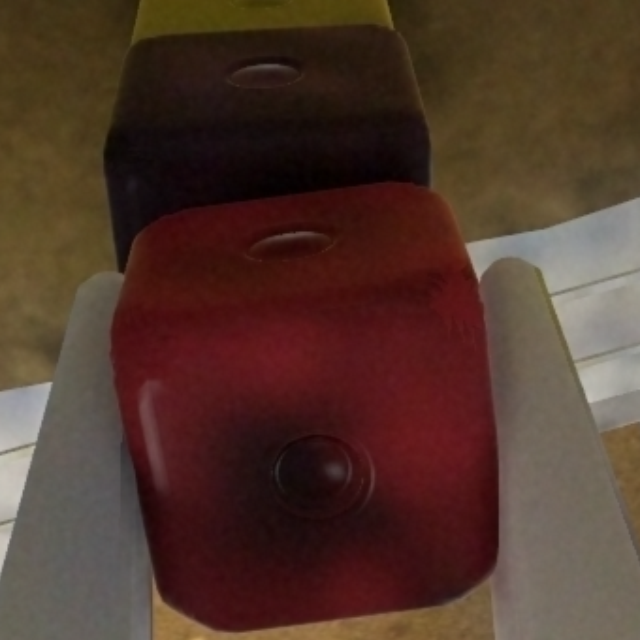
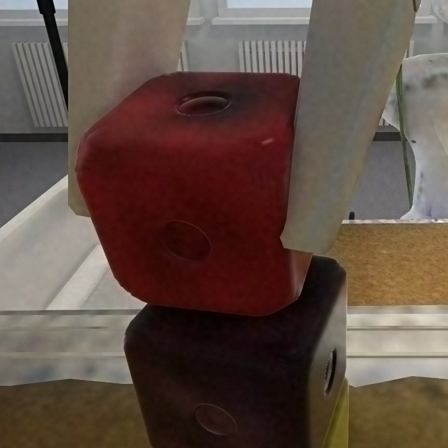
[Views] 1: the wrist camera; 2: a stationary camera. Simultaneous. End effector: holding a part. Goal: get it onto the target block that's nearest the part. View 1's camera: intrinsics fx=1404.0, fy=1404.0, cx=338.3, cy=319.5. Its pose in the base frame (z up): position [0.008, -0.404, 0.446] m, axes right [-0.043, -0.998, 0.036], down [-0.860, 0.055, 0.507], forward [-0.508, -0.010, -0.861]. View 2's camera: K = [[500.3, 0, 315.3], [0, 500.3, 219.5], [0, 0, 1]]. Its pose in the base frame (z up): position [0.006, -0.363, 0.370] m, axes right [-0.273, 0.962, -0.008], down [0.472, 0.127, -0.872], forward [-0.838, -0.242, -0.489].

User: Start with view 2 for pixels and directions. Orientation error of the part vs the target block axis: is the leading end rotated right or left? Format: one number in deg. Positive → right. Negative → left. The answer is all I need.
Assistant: 4

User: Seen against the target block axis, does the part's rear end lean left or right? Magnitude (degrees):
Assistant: 4° left

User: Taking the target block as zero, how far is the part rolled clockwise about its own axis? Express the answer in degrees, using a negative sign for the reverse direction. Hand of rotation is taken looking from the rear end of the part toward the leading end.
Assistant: -5

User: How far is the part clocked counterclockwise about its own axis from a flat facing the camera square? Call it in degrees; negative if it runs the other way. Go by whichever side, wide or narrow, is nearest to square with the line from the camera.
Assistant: -26

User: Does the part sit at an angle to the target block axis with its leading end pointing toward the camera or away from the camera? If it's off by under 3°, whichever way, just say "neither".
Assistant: Away

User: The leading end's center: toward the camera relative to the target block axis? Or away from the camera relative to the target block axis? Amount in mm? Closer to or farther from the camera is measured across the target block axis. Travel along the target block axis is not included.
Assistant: 5 mm away

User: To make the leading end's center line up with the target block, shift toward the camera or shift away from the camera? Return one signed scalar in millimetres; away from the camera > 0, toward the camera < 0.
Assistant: -5

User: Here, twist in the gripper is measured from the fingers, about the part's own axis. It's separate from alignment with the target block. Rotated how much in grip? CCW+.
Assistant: +6°
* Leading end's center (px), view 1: (308, 330)
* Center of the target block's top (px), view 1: (273, 281)
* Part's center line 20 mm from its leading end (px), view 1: (313, 412)
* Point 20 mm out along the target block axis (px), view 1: (273, 379)
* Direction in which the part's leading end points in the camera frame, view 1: [-0.04, -0.39, 0.92]
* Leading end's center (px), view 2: (233, 256)
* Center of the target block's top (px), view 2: (243, 288)
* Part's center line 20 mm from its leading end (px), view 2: (216, 171)
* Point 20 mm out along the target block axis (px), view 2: (235, 198)
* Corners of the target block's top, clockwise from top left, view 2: (205, 234), (345, 255), (299, 366), (119, 329)
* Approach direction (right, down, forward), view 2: [0.01, 0.87, 0.49]
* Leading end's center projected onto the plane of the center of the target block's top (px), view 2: (235, 274)
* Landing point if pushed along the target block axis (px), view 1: (307, 310)

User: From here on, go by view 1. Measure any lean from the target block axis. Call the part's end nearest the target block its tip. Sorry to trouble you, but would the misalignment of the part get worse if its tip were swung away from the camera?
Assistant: Yes

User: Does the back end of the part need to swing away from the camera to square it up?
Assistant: Yes
